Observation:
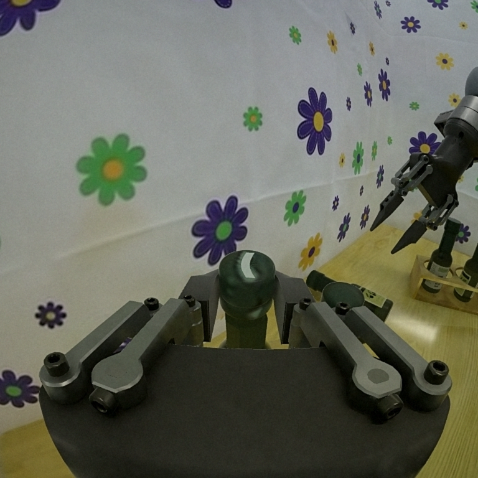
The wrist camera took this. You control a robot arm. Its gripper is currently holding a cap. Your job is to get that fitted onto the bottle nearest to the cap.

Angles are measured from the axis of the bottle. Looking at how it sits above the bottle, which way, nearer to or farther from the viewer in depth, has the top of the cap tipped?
Toward the viewer
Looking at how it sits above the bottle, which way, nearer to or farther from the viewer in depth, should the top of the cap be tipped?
Away from the viewer
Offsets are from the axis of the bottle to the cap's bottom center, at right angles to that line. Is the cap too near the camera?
No
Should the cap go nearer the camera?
Yes
